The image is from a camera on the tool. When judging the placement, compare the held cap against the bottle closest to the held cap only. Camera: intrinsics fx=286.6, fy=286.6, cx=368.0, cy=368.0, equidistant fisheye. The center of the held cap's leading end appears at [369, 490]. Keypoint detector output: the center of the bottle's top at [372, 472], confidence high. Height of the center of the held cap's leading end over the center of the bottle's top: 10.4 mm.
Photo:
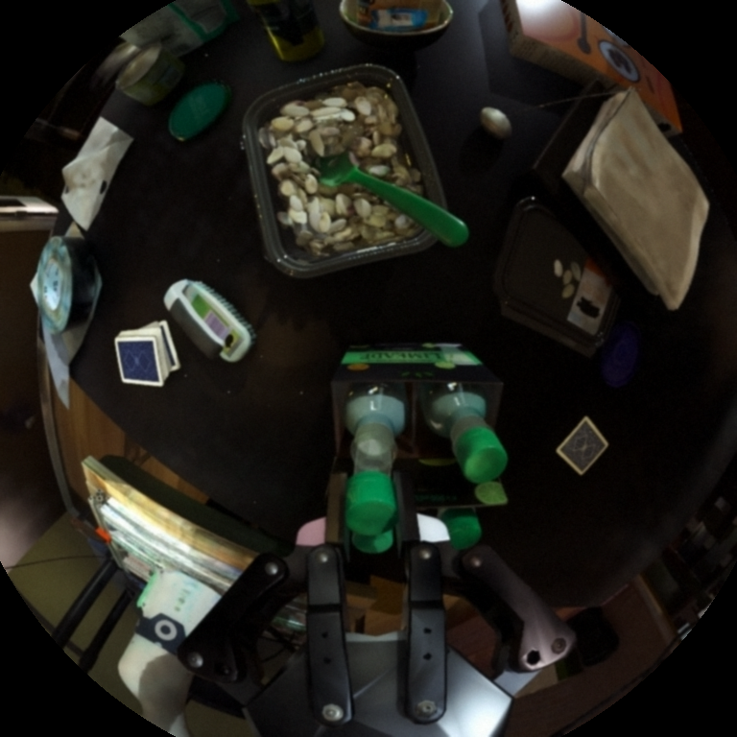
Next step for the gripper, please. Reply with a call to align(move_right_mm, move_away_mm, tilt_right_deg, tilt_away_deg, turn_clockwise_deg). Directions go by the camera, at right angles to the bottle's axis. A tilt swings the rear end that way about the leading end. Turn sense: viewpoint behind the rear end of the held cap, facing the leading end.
align(0.9, -3.1, -5, 0, 0)
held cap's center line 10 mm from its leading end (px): [370, 504]
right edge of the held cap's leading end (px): [394, 489]
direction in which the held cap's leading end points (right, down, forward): [-0.04, -0.30, 0.95]
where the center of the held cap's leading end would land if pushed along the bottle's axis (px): [370, 476]
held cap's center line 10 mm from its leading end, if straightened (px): [368, 504]
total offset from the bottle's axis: 3.2 mm
